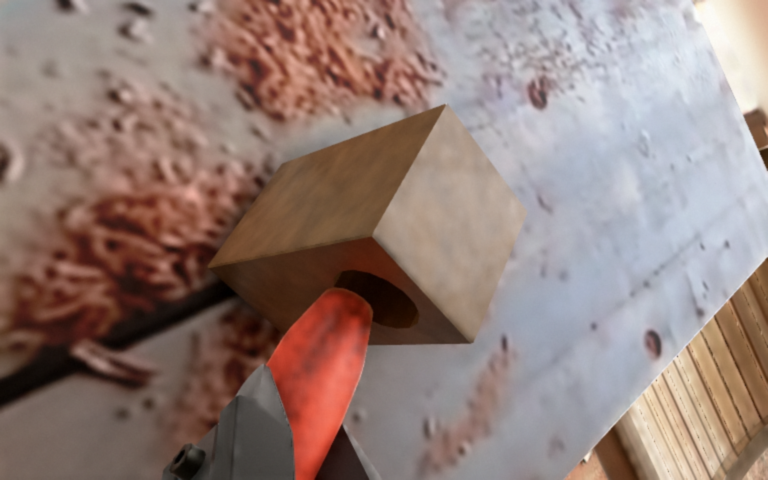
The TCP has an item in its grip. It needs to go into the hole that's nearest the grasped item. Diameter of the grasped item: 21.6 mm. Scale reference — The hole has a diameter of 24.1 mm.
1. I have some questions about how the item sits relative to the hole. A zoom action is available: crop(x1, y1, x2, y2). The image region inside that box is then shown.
crop(240, 190, 490, 440)
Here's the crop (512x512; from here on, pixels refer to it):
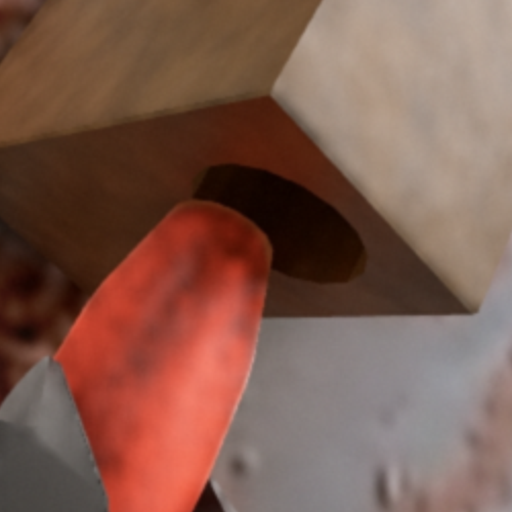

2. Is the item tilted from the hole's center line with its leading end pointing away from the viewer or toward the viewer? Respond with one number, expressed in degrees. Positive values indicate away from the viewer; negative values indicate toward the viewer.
4

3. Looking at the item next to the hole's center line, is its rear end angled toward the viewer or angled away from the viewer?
Toward

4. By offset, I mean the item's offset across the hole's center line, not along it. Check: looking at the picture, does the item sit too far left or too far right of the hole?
Too far left

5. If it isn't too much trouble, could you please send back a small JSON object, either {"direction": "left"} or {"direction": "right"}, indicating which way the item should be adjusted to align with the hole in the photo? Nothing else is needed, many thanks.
{"direction": "right"}

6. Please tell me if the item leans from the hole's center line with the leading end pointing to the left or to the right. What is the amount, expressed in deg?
Left, 2°

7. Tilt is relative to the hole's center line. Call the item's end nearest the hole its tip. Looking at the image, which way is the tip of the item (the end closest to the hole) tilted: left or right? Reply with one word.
left

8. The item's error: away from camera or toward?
Away from the camera.

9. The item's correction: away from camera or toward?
Toward the camera.

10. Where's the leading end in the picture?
[221, 235]

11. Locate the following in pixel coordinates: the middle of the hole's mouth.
[277, 226]

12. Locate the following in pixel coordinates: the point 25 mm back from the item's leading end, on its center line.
[134, 406]

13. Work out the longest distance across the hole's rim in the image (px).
192 px

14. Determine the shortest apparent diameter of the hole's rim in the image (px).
87 px

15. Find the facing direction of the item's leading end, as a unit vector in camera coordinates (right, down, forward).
[0.36, -0.72, 0.59]

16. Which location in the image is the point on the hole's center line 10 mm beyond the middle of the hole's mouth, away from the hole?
[243, 291]

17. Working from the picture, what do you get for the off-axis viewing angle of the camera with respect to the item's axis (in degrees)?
60°

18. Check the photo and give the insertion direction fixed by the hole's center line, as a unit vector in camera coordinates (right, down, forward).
[0.41, -0.74, 0.53]

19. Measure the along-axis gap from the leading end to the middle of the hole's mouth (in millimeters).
4.1 mm

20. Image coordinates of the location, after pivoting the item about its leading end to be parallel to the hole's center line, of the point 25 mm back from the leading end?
[125, 408]
